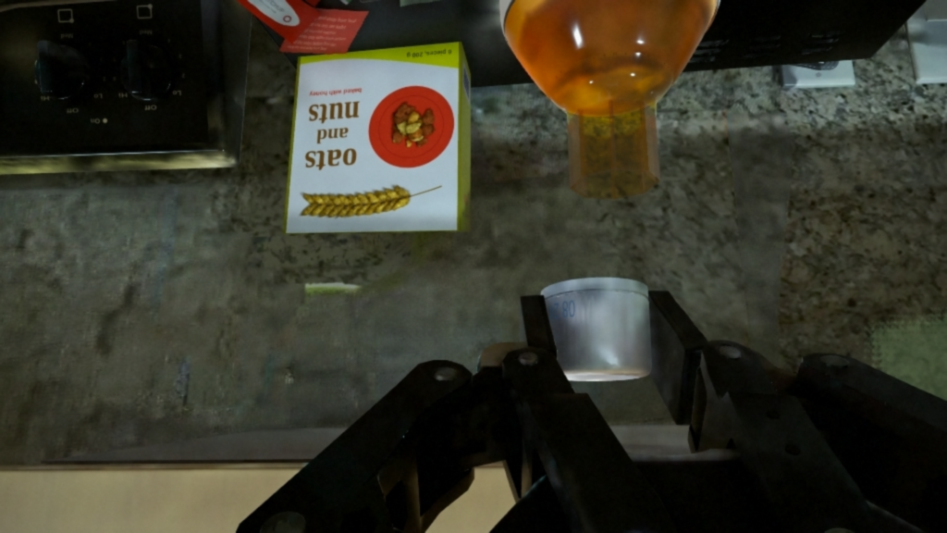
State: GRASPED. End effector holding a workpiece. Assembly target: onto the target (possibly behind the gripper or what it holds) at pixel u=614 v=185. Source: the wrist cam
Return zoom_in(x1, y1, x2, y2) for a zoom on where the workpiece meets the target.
zoom_in(420, 100, 720, 400)
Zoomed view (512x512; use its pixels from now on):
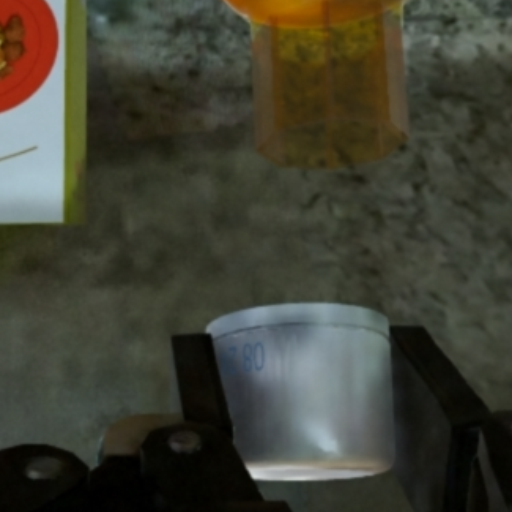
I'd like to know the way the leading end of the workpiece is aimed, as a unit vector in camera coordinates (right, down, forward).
[0.01, -0.95, 0.30]
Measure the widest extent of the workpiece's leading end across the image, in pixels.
182
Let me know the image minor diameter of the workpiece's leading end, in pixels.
45
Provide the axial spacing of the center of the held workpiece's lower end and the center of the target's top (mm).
30.1
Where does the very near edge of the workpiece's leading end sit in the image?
(291,302)
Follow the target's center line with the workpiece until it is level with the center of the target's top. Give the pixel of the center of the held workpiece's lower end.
(285,161)
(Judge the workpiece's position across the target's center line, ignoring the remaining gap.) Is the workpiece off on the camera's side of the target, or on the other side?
the other side
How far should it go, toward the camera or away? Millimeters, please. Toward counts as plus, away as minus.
+5.7 mm
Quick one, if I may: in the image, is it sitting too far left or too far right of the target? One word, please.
left
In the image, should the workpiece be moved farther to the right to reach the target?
Yes
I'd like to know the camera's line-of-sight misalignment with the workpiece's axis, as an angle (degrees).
75
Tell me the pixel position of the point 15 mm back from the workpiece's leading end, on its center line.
(300,414)
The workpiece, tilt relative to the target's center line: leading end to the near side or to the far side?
Far side
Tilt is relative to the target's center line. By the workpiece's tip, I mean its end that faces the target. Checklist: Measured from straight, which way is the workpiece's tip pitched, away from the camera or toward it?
The tip is pitched 5° away from the camera.
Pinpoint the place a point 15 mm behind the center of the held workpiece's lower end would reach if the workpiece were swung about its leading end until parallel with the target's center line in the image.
(300,415)
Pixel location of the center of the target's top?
(331,146)
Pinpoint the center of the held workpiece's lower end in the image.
(295,327)
